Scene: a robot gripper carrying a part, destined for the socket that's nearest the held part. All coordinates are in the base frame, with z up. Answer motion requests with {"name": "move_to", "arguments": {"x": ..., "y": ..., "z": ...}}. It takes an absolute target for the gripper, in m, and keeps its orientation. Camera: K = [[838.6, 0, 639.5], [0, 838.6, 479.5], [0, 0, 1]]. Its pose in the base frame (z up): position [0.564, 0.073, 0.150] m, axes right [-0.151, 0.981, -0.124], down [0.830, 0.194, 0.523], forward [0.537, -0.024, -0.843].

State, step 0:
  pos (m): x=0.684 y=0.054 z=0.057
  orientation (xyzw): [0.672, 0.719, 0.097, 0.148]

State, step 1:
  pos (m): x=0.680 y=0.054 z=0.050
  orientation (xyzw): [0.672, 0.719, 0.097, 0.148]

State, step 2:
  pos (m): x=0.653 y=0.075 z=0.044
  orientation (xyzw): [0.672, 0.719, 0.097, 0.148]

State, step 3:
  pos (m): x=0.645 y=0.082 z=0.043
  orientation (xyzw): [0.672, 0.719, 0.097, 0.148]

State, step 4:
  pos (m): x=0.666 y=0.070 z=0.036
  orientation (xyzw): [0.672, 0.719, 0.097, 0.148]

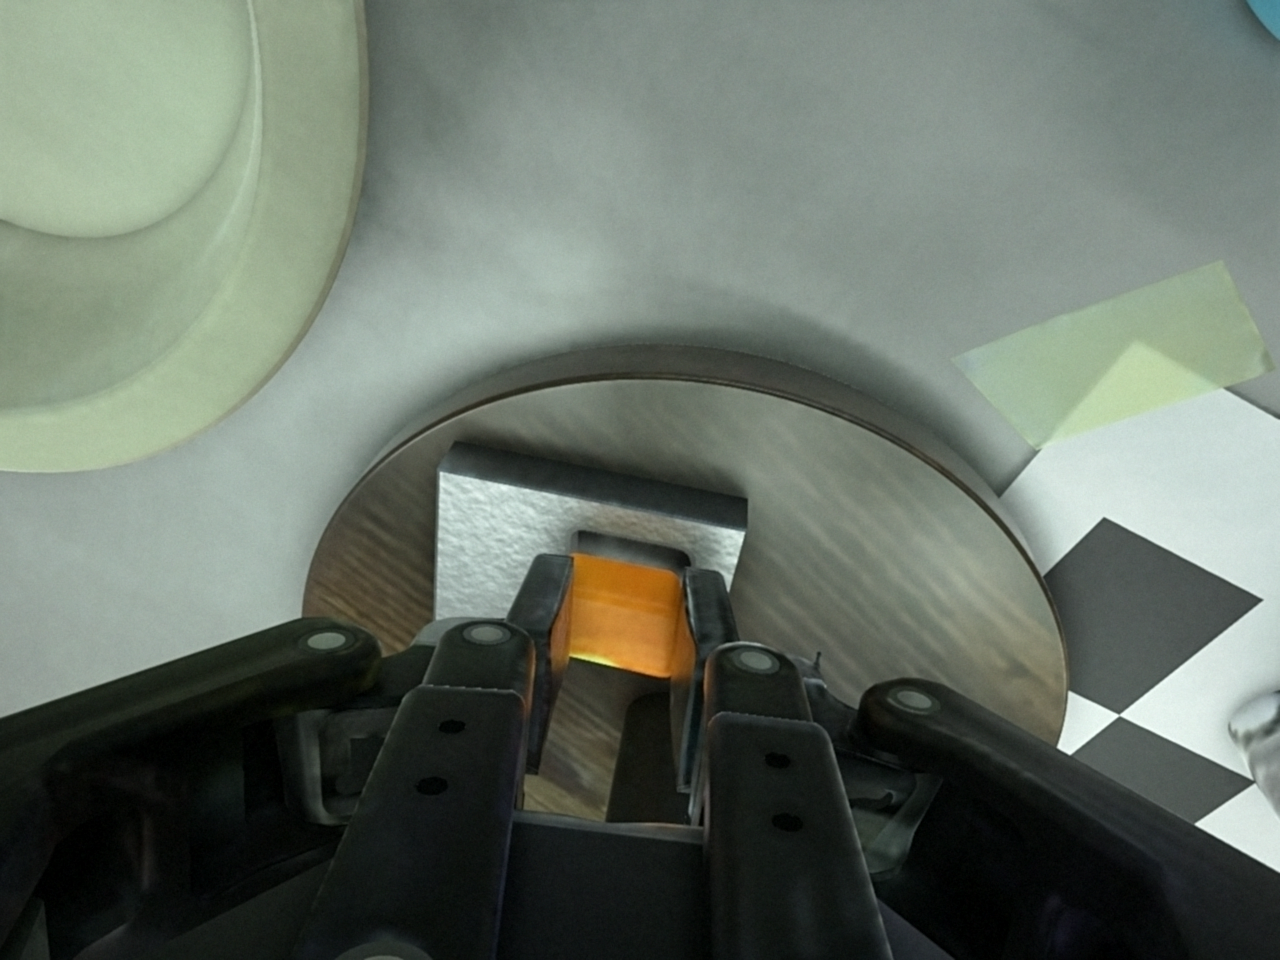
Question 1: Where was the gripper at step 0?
x=0.684 y=0.054 z=0.057
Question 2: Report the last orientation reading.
[0.672, 0.719, 0.097, 0.148]
